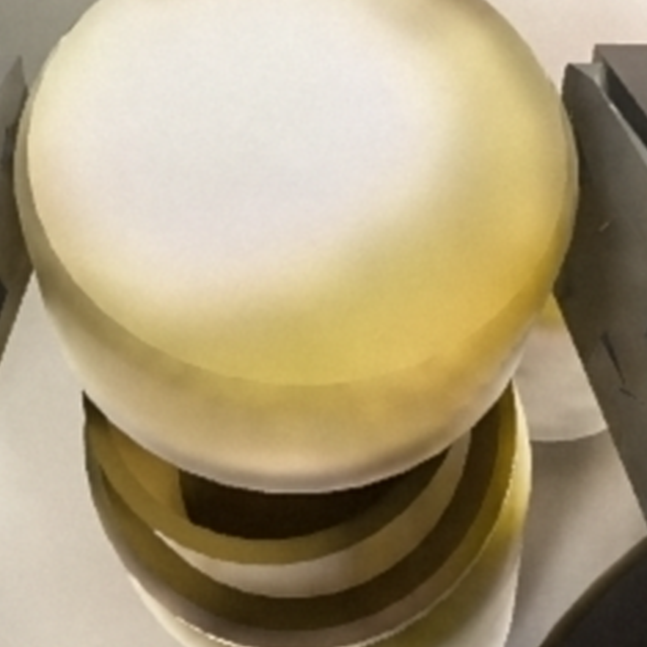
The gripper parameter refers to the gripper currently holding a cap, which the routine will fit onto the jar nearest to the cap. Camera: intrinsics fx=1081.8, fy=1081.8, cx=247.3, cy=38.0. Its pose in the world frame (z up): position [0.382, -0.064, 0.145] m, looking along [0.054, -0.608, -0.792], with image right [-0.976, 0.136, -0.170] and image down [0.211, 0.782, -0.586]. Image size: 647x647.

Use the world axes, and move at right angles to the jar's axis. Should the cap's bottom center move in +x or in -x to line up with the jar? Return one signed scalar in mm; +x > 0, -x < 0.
3
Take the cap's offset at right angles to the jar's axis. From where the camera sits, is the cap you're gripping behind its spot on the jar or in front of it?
Behind
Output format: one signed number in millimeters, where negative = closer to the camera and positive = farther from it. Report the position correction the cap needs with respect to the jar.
-4
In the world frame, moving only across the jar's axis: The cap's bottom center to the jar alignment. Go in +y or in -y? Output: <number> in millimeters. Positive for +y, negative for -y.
5
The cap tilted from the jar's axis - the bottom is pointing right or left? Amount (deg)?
Left, 10°
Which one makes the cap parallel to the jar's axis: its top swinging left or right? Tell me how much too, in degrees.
Left, 10°
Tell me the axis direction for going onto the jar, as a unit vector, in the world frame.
[0.00, 0.00, -1.00]
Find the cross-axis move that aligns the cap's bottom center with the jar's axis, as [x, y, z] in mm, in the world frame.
[2.8, 4.6, 0.0]
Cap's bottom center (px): [289, 245]
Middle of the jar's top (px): [270, 351]
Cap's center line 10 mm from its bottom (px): [293, 164]
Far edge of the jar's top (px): [213, 190]
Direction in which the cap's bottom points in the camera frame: [0.00, 0.62, 0.79]
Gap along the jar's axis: 6 mm
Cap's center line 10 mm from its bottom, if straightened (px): [264, 170]
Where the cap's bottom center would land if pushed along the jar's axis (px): [300, 280]
